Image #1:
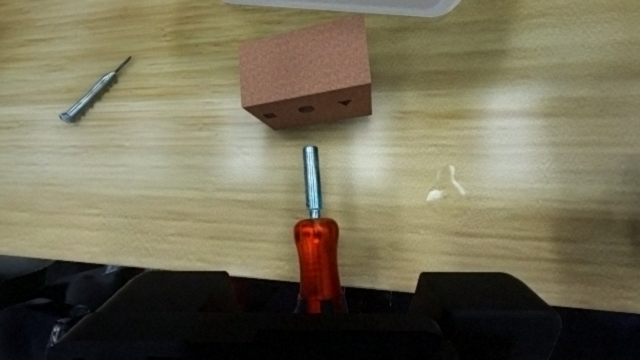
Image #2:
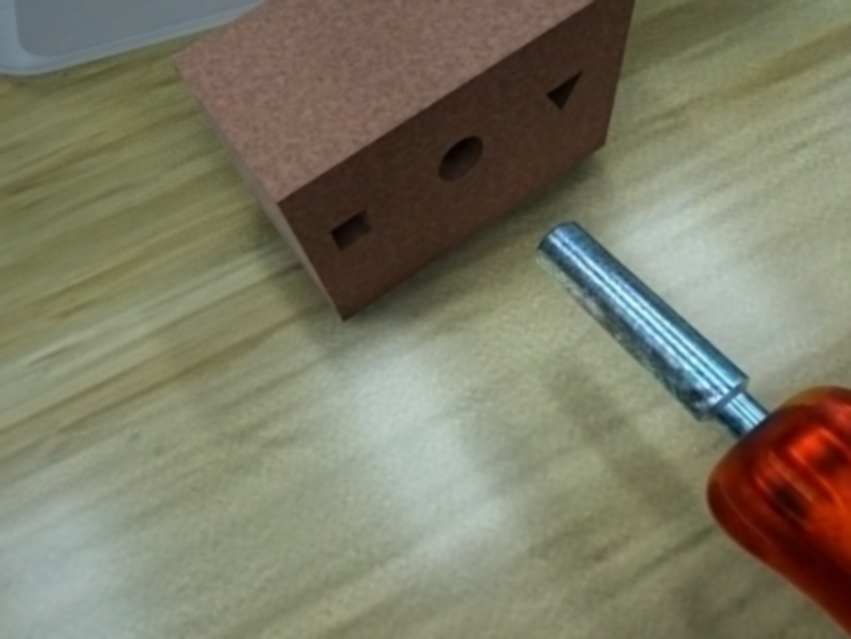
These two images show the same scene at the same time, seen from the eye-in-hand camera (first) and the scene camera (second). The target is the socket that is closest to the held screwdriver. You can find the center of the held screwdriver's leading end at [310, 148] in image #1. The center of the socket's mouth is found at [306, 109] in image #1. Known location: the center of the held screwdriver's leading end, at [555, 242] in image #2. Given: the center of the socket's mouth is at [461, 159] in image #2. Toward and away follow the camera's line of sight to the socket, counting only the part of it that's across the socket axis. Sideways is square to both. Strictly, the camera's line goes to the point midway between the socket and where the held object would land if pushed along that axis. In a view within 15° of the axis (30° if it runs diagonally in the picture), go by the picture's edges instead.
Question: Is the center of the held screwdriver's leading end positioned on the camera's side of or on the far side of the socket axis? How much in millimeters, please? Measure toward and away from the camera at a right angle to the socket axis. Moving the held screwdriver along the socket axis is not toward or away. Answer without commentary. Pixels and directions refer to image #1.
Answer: 3 mm to the camera's side
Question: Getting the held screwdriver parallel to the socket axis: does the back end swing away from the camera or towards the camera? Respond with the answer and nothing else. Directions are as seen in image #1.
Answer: away
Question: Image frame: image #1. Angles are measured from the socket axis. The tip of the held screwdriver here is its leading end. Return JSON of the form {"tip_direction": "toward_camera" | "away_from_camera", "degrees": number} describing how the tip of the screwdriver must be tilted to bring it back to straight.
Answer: {"tip_direction": "toward_camera", "degrees": 5}
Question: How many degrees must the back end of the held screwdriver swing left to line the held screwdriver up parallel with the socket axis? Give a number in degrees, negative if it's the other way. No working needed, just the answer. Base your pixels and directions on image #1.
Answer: 0
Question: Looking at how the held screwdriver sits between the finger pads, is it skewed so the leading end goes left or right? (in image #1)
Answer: left
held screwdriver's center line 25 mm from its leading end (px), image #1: [312, 185]
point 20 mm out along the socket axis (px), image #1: [308, 137]
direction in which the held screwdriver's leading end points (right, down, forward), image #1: [-0.08, -0.98, 0.19]
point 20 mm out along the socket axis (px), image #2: [522, 224]
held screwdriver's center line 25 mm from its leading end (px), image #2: [654, 334]
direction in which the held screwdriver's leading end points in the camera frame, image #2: [-0.57, -0.68, 0.47]
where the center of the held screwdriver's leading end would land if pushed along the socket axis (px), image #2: [464, 147]
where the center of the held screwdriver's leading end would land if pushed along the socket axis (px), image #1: [306, 107]
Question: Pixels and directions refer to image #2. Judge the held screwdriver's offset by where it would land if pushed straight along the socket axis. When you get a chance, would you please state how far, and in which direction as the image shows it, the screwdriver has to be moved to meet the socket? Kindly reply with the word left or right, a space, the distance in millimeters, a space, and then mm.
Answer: left 2 mm
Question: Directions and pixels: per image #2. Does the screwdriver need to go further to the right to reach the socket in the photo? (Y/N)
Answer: N
